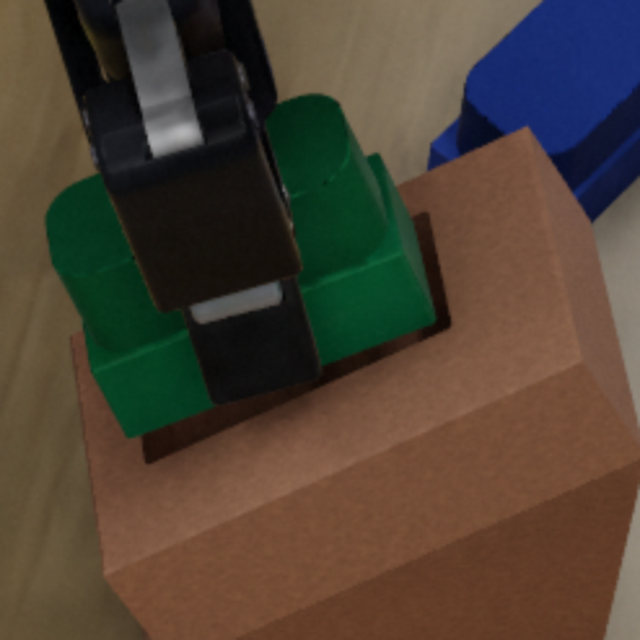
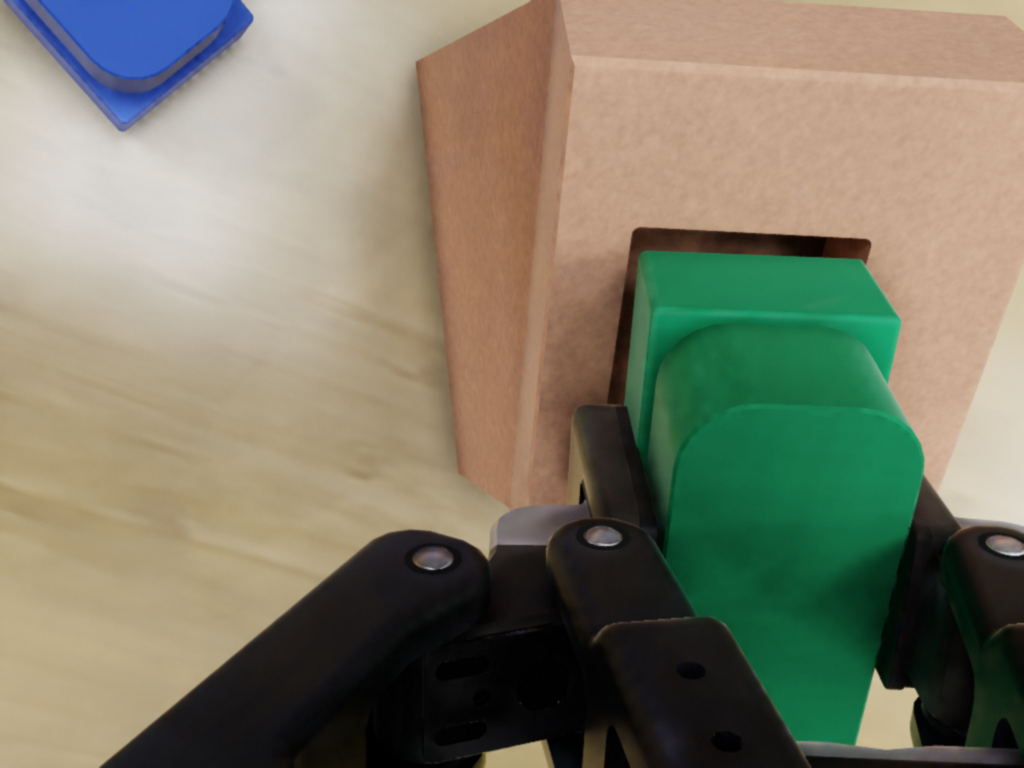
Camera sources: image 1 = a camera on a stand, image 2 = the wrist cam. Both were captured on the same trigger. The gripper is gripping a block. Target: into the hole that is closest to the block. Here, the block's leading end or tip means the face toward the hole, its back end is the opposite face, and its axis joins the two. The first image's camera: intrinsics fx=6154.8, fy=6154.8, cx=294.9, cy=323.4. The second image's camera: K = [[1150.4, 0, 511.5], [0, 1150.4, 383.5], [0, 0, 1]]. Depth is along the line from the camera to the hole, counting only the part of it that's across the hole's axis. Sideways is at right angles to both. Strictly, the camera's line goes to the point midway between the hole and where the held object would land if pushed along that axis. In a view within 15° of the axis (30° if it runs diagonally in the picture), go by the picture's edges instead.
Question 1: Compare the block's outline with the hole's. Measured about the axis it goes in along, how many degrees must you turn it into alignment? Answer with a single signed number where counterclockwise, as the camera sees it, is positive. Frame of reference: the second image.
-2 degrees
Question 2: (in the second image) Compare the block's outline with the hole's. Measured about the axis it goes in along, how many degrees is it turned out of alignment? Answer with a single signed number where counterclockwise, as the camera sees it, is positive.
+2 degrees
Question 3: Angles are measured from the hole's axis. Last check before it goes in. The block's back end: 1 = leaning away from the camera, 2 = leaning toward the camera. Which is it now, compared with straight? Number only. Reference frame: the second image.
2
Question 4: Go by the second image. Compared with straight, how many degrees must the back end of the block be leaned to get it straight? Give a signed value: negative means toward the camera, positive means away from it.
+7°
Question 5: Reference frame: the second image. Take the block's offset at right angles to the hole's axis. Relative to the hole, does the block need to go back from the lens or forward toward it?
Forward toward the lens, 1.7 mm.
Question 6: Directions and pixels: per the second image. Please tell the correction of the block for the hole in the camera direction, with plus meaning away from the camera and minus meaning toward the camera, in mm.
-1.7 mm
